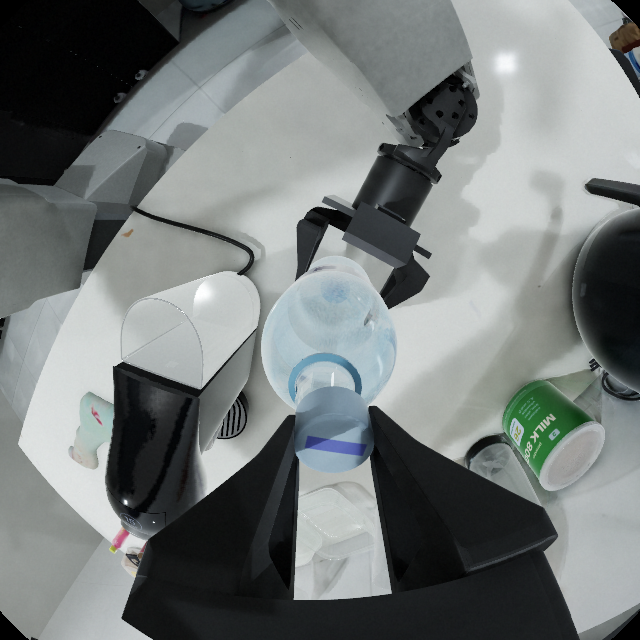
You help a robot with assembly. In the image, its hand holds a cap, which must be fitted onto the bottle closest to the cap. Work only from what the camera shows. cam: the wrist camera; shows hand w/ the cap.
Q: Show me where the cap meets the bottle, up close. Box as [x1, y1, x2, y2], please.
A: [230, 340, 370, 480]
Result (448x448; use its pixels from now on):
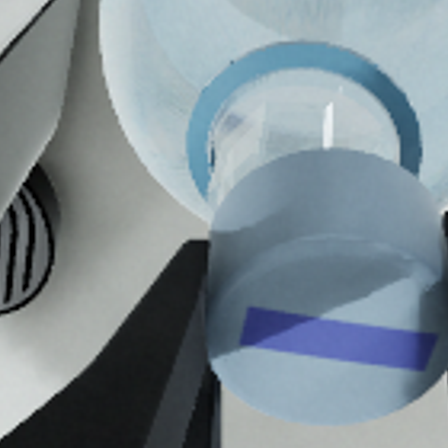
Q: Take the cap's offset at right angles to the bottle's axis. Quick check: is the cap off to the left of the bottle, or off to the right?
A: It's off to the right.
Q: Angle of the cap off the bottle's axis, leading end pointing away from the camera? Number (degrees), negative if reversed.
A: -2
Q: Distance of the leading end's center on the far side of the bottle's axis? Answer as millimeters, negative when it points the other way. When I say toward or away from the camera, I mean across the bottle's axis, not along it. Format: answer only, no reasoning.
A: 1.5
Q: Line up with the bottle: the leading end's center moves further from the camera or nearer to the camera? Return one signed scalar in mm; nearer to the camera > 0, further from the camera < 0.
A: 1.5
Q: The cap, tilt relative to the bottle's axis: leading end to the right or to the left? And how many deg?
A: left, 4°
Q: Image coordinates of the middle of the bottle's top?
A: (295, 226)
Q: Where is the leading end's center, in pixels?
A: (327, 249)
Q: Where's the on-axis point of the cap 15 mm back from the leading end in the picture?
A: (333, 330)
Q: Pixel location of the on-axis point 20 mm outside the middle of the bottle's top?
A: (283, 329)
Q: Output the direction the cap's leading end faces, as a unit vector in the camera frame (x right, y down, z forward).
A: [-0.01, -0.30, 0.95]
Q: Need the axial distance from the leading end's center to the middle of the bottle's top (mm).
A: 2.1 mm
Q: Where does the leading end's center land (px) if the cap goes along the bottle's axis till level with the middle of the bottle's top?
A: (327, 239)
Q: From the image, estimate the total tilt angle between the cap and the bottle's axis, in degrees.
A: 5°
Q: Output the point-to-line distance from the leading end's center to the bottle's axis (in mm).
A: 4.4 mm
